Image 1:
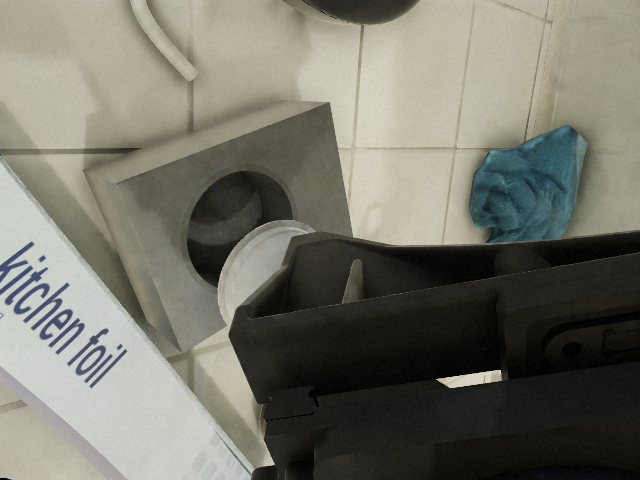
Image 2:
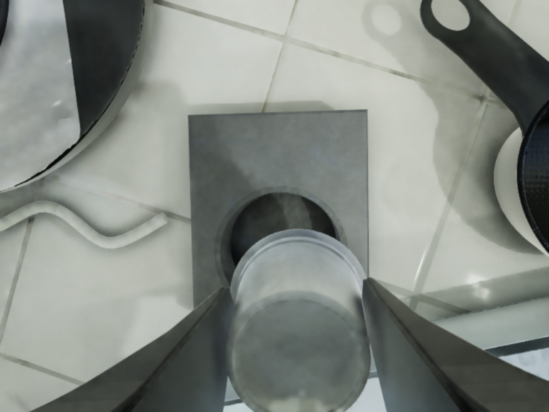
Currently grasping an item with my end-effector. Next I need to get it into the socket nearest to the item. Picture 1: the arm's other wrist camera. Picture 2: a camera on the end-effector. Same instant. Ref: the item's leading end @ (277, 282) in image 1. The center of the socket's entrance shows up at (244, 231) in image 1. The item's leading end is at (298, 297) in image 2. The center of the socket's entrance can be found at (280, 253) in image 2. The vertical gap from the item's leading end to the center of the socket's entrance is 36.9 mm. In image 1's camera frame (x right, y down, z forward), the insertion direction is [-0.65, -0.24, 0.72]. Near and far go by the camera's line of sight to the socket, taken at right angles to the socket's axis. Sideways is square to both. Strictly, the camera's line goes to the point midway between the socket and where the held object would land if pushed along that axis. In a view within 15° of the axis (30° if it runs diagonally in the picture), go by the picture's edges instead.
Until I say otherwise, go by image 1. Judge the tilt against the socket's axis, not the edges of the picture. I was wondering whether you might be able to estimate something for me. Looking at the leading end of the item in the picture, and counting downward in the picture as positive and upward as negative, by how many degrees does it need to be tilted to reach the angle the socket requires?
+4°

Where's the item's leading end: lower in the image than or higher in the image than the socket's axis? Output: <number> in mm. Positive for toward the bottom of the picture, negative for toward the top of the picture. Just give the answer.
13

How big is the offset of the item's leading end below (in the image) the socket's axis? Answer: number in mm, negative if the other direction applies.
13

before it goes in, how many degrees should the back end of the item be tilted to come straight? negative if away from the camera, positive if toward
-4°

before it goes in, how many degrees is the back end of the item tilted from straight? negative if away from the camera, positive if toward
+4°

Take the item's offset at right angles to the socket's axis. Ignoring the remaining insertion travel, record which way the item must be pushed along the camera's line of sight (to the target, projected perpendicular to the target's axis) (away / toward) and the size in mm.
Away, 1 mm
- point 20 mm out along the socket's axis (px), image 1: (269, 242)
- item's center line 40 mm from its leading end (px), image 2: (297, 350)
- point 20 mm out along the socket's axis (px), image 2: (277, 261)
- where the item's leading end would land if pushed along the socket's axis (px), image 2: (299, 275)
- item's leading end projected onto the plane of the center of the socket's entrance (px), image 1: (230, 257)

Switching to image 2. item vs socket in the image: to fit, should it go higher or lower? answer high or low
high

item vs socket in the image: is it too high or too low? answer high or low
low

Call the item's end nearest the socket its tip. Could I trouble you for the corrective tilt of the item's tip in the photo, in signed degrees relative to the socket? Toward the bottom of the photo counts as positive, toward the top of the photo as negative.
+6°

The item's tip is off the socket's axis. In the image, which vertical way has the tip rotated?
Up
